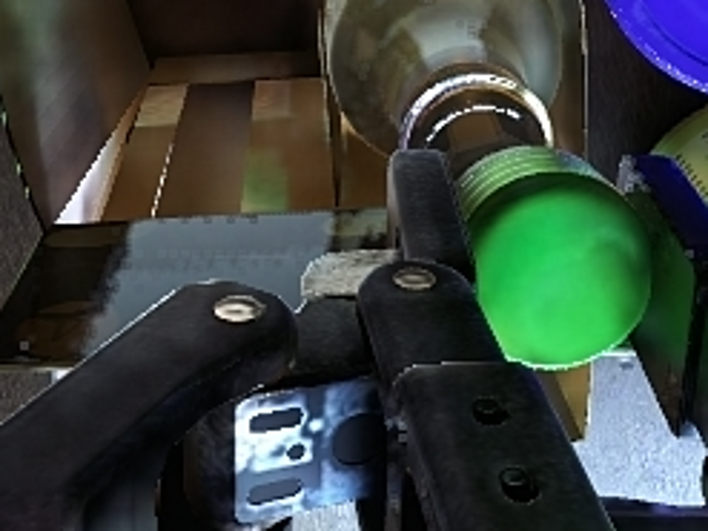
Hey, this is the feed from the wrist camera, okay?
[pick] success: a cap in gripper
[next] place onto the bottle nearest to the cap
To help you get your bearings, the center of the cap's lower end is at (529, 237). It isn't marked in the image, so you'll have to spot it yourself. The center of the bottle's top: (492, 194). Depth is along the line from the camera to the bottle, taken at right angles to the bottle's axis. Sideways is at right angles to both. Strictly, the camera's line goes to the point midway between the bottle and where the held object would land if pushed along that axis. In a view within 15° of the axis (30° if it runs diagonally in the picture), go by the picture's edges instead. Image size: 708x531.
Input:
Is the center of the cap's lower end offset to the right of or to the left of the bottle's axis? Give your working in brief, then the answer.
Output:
Leading end at (529, 237), bottle at (492, 194)
Gap along the axis ≈ 16.4 mm
Pushed straight on, it lands at (510, 188)
Its miss has a component of 18.8 px to the right
Scale that way ≈ 6.69 px/mm
Offset = 18.8 / 6.69 = 2.8 mm
Answer: Right

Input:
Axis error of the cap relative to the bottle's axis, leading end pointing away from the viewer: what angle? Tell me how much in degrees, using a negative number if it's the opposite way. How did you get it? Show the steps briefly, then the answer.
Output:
If it were straight, the cap would be seen about 28° from end-on
It's seen about 17° from end-on
Its back end leans 28 - 17 = 11° toward the viewer, so its leading end points away from the viewer
Answer: 11

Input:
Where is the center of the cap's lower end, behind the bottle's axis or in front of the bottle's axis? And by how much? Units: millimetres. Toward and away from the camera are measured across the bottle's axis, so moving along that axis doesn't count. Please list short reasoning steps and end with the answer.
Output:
Leading end at (529, 237), bottle at (492, 194)
Gap along the axis ≈ 16.4 mm
Pushed straight on, it lands at (510, 188)
Its miss has a component of 0.5 px toward the viewer
Scale that way ≈ 6.03 px/mm
Offset = 0.5 / 6.03 = 0.1 mm
Answer: In front, 0.1 mm

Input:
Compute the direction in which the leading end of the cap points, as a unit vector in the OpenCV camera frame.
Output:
[-0.01, -0.13, 0.99]

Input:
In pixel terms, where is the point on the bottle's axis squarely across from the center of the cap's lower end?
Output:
(510, 244)

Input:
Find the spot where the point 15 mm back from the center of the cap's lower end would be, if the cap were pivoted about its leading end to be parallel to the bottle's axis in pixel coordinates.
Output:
(549, 290)
